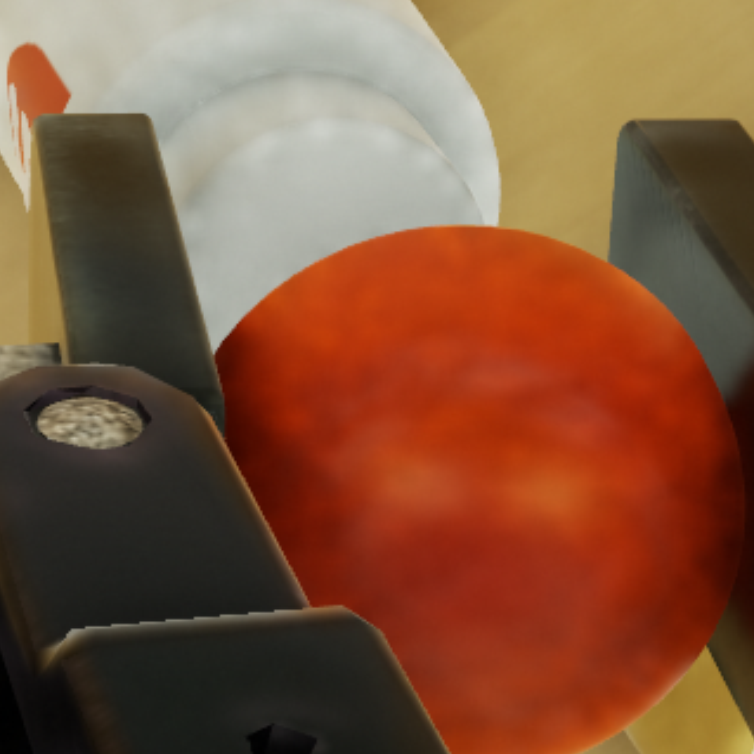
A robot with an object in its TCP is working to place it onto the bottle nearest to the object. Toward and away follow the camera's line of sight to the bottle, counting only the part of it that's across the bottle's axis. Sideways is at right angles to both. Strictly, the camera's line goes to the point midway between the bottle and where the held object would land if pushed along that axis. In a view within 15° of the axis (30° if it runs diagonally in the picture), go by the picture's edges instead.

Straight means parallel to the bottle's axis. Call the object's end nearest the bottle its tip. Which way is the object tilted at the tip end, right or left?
Right
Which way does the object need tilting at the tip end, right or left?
Left
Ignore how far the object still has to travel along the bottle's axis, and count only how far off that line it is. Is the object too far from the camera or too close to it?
Too close to the camera, by 2 mm.
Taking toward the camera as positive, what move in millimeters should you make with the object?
-2 mm
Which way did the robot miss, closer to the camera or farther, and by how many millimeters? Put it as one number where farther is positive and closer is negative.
-2 mm
